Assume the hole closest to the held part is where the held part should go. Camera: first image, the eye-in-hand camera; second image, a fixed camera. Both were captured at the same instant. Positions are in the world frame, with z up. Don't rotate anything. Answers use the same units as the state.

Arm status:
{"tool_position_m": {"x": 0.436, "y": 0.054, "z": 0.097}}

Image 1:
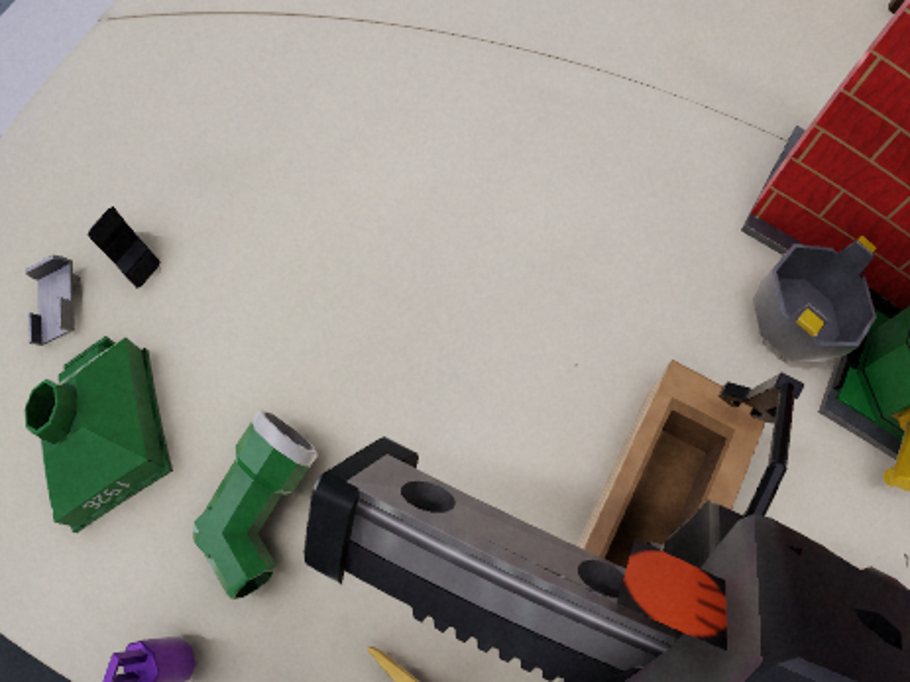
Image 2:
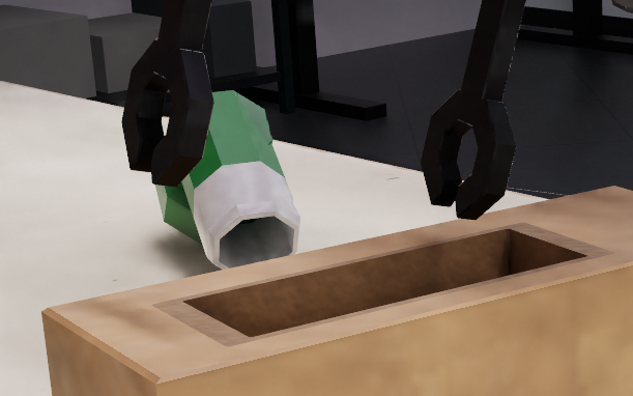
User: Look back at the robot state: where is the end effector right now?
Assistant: {"x": 0.436, "y": 0.054, "z": 0.097}
